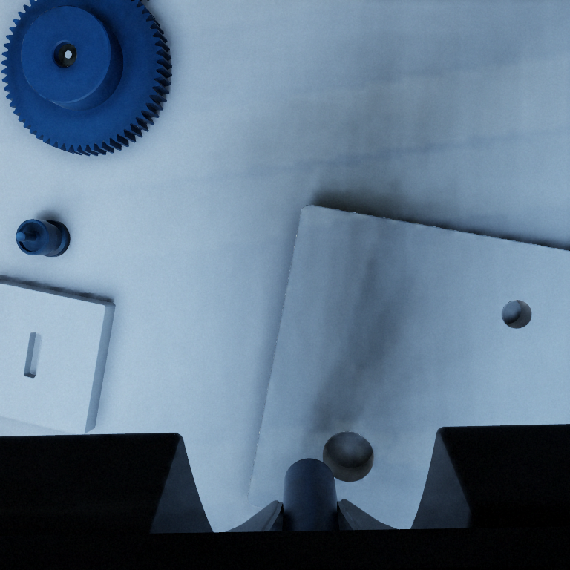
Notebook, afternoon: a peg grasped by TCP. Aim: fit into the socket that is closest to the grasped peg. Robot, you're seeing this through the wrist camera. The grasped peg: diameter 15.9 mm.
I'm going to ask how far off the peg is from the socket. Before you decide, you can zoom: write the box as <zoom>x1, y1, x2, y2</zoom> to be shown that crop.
<zoom>190, 370, 380, 560</zoom>
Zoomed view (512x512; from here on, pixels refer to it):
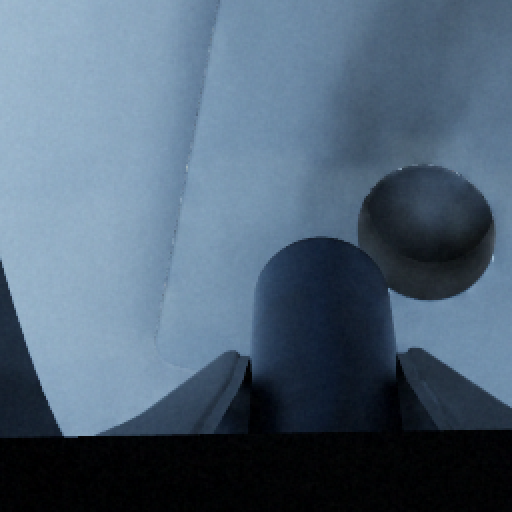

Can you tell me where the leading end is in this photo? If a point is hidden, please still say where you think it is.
[321, 302]

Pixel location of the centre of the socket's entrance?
[426, 233]

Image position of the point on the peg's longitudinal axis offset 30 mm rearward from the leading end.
[325, 421]

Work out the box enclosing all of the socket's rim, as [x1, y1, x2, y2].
[358, 166, 493, 299]

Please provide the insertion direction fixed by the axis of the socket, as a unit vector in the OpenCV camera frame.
[0.15, -0.04, 0.99]

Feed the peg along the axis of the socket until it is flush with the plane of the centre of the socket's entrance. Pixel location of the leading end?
[335, 255]

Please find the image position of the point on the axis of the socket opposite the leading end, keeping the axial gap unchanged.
[419, 278]

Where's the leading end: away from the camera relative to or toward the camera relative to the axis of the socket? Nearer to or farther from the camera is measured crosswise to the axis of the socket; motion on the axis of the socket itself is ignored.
Away

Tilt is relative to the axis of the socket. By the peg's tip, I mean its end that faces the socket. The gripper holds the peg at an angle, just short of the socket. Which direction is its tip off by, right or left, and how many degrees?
Left, 7 degrees

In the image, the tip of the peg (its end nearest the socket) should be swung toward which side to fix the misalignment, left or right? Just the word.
right
